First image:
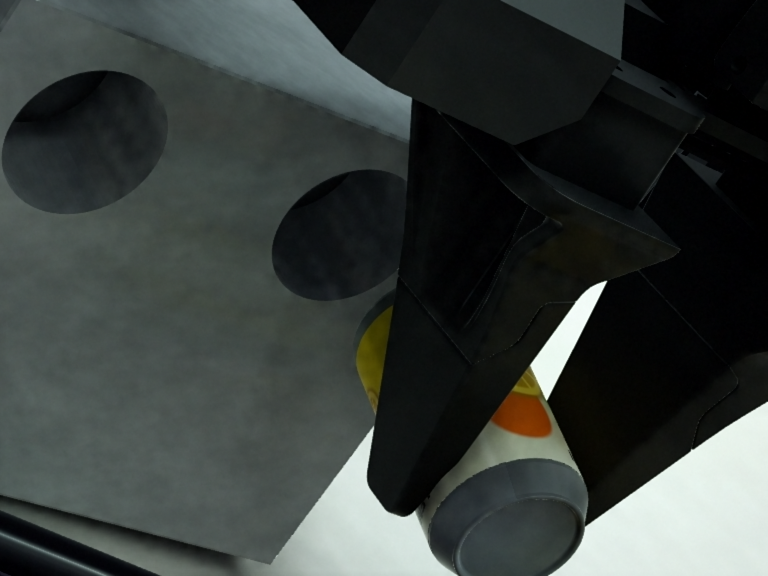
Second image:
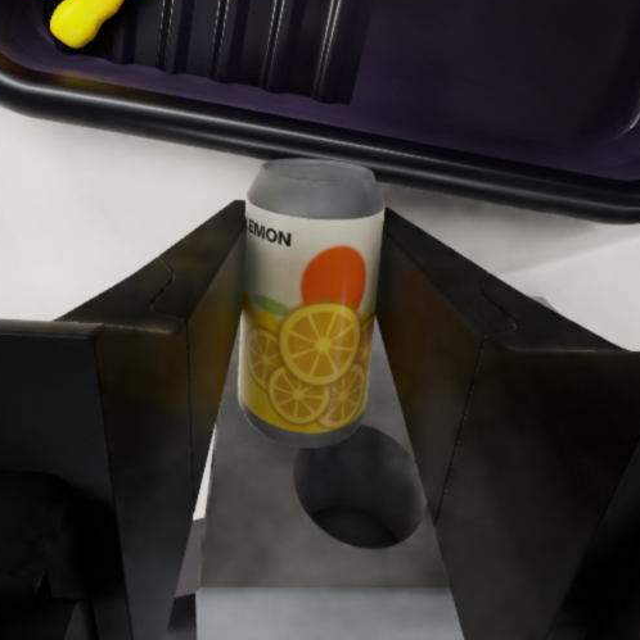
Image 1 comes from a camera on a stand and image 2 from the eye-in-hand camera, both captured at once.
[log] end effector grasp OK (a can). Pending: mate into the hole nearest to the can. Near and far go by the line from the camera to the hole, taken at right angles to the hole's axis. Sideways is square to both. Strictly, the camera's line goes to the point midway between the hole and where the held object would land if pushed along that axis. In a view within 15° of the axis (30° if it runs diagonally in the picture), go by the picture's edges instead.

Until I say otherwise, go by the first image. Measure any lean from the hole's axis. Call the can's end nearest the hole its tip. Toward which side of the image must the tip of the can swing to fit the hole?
Left
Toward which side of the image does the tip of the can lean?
Right
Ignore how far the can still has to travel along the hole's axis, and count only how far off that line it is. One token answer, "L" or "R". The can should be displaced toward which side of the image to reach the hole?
L
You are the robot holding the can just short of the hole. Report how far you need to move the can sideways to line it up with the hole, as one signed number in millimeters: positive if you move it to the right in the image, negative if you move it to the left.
-3.2 mm
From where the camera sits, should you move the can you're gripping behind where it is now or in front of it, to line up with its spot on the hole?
In front
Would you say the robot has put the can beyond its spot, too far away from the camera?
Yes
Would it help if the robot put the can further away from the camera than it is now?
No
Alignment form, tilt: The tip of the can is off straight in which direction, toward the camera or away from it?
The tip is off straight by 2° toward the camera.
